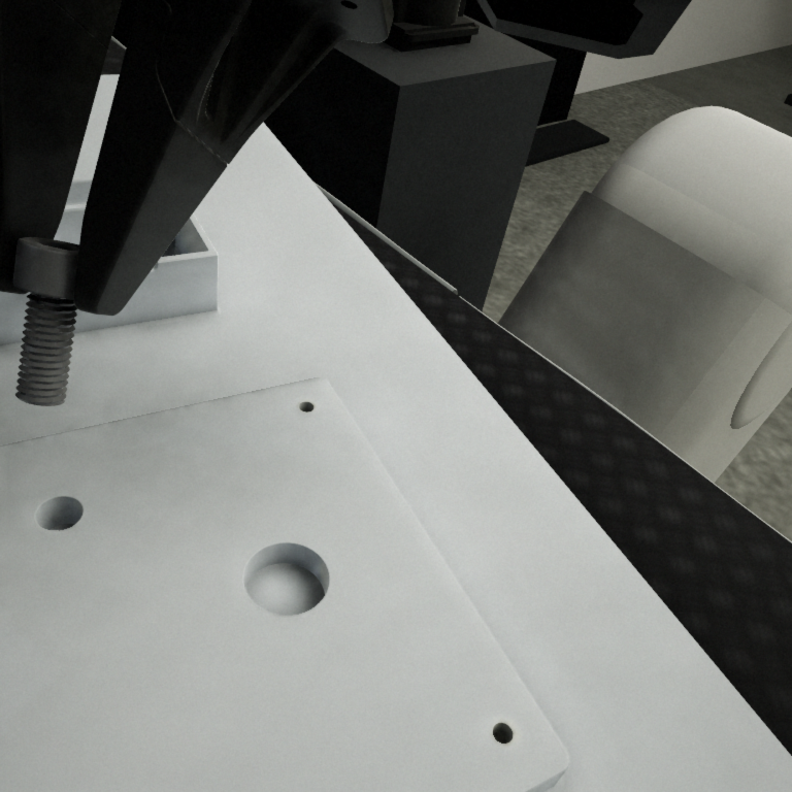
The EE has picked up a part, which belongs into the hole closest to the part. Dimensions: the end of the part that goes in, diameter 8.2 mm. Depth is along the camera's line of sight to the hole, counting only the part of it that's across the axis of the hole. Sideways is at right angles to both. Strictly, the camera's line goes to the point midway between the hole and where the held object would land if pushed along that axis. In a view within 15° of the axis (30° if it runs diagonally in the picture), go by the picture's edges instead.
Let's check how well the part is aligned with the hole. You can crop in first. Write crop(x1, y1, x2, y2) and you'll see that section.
crop(0, 150, 470, 620)
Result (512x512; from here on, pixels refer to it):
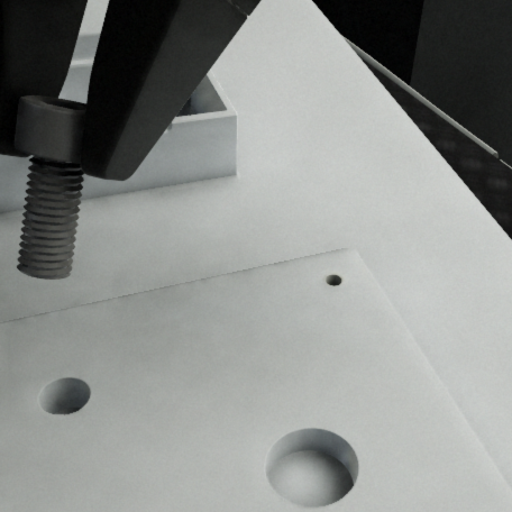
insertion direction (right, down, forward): [-0.16, 0.73, 0.66]
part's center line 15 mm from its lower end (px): (55, 184)
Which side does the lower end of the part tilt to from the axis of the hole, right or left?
left
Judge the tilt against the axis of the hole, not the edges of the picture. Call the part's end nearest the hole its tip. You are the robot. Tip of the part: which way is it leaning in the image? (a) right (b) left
b
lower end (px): (44, 271)
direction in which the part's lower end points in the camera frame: [-0.23, 0.94, 0.24]
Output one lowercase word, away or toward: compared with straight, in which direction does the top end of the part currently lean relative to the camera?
away
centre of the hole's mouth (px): (64, 395)
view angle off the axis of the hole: 40°
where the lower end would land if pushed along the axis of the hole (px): (68, 392)
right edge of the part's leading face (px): (71, 273)
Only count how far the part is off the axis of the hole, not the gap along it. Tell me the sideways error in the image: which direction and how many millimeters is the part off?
Right, 0.8 mm
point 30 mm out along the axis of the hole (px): (41, 281)
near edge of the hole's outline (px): (68, 413)
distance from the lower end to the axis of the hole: 0.9 mm
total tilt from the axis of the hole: 28°
